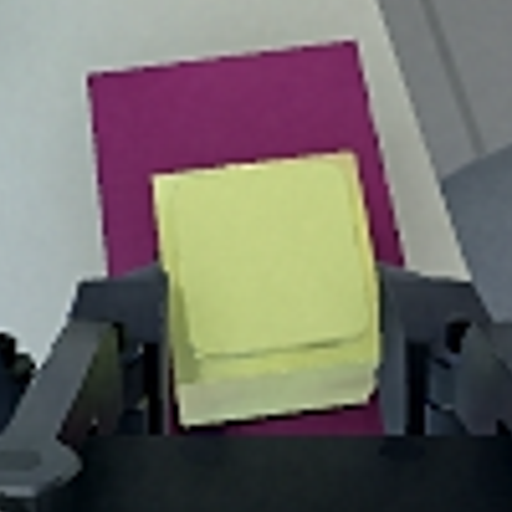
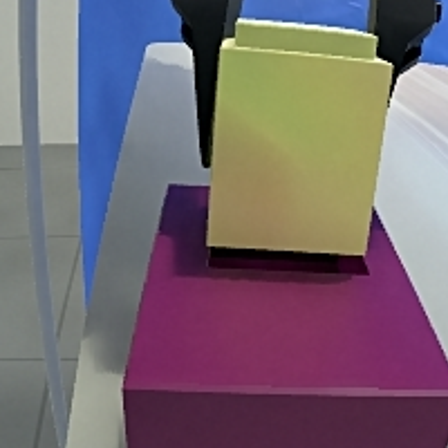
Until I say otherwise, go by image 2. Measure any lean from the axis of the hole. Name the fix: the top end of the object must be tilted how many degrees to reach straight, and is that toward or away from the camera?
5 degrees toward the camera
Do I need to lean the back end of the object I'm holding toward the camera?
Yes.
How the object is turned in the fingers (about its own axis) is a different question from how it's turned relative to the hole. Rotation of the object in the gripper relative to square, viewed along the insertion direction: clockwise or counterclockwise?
Counterclockwise
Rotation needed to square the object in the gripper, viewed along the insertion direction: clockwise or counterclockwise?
Clockwise
